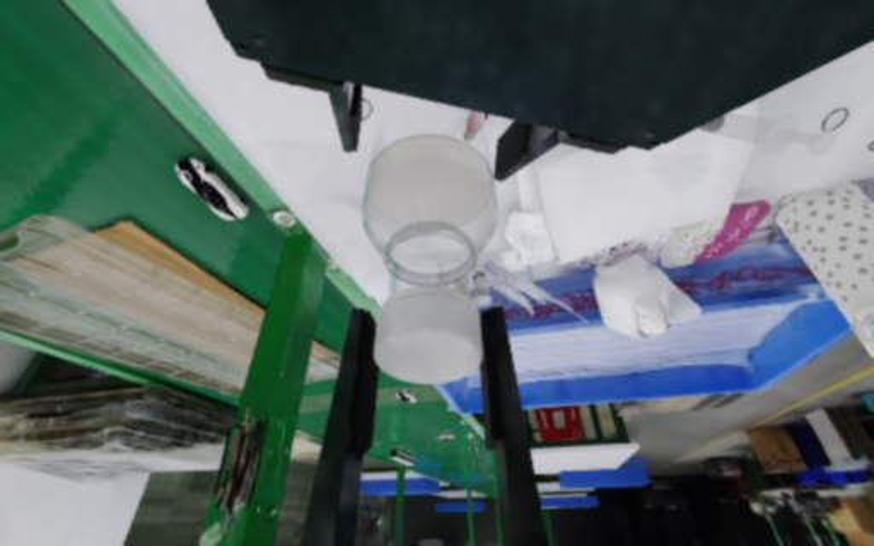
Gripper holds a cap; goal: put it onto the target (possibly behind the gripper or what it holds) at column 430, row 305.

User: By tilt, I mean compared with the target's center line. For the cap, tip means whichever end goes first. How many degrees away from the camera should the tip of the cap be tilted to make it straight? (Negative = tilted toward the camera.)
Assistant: -8°
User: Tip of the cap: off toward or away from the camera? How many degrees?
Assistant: Away, 8°
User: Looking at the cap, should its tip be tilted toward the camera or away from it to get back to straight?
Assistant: toward
